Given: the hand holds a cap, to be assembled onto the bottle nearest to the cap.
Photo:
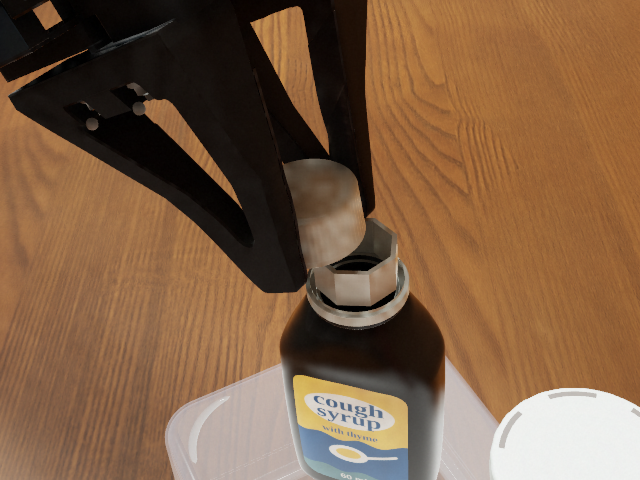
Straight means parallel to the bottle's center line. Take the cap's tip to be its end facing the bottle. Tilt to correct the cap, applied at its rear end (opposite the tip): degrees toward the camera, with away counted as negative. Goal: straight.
4°
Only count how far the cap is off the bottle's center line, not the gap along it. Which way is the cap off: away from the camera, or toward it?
away
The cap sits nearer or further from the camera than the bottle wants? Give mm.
Further, 2.0 mm.
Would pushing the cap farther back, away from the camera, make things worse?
Yes
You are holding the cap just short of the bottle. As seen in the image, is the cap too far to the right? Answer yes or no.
No
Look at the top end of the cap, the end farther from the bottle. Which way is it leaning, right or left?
Left
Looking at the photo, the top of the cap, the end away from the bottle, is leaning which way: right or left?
left
